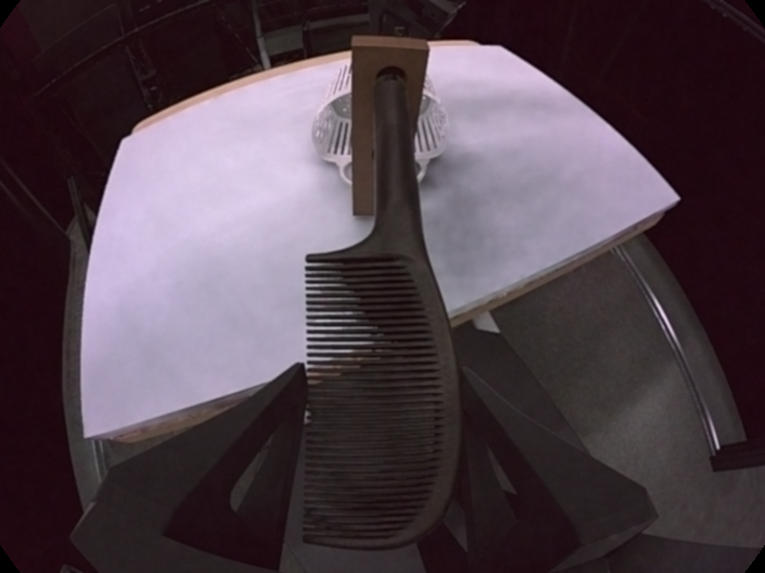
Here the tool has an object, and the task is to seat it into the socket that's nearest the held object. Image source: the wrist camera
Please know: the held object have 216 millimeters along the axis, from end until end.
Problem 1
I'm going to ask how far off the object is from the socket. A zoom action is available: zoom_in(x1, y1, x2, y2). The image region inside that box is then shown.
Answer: zoom_in(320, 30, 480, 190)
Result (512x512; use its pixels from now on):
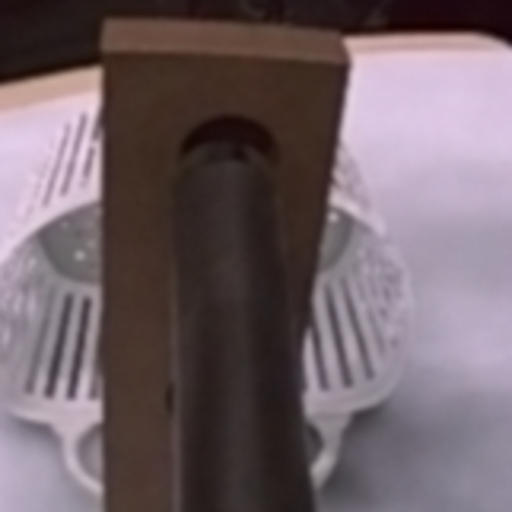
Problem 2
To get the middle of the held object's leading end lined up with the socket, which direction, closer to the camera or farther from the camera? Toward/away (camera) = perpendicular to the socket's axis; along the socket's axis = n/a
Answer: farther
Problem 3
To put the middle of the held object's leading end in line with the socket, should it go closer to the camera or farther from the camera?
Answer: farther
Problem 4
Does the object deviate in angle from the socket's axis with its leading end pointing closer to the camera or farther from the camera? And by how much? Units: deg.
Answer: 4° closer
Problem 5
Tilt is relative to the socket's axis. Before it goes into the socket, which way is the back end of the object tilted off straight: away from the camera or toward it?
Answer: The back end is tilted 4° away from the camera.
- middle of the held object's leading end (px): (223, 181)
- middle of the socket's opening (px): (229, 159)
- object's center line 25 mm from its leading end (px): (229, 257)
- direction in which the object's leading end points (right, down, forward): [-0.03, -0.92, 0.39]
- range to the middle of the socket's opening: 21.2 cm
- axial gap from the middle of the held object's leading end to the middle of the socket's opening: 17.3 mm
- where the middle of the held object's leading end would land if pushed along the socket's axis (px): (218, 144)
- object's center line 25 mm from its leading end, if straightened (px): (230, 247)
